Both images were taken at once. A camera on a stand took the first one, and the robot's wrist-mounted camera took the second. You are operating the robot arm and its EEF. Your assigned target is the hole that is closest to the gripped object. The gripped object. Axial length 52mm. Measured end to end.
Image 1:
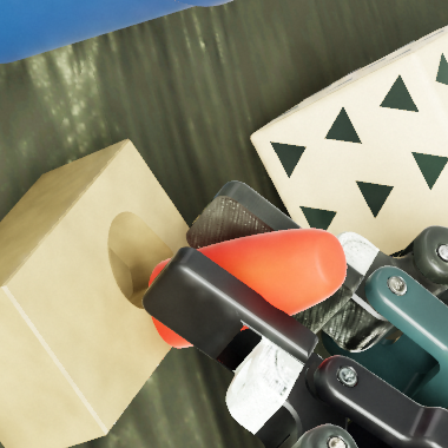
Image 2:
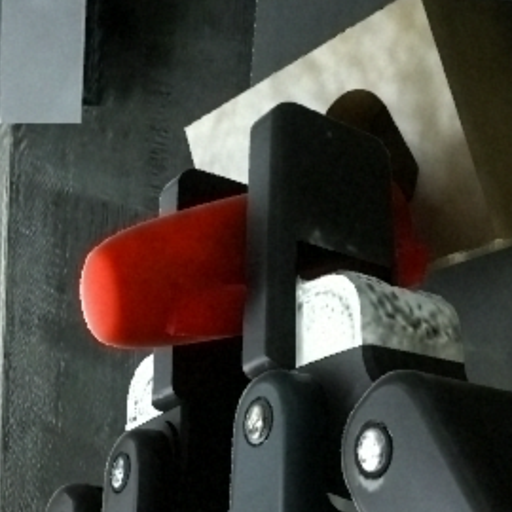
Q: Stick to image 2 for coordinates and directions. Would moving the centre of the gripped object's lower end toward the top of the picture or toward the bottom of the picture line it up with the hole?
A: up
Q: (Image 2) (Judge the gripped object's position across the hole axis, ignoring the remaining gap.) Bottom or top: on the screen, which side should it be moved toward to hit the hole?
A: top
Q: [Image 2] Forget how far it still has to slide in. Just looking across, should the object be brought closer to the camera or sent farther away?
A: farther away
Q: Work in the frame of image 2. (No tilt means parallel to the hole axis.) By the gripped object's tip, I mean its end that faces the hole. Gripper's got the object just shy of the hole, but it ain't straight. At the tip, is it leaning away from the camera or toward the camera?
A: Toward
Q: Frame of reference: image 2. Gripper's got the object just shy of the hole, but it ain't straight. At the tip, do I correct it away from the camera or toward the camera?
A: Away
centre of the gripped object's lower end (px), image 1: (178, 304)
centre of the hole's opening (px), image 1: (140, 260)
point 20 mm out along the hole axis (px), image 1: (204, 237)
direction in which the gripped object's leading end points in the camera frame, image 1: [-0.68, 0.20, 0.71]
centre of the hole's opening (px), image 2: (360, 161)
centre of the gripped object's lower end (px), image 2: (383, 239)
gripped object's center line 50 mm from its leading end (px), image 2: (109, 299)
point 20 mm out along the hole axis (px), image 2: (275, 167)
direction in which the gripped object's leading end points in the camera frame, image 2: [0.72, -0.11, 0.69]
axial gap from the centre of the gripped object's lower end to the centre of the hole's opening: 1.1 mm
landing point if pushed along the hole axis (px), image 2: (387, 238)
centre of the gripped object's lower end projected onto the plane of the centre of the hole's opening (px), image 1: (174, 305)
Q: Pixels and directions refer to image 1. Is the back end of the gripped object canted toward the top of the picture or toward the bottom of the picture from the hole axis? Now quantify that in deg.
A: down, 2 deg
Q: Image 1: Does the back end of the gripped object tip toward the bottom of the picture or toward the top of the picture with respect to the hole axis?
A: down
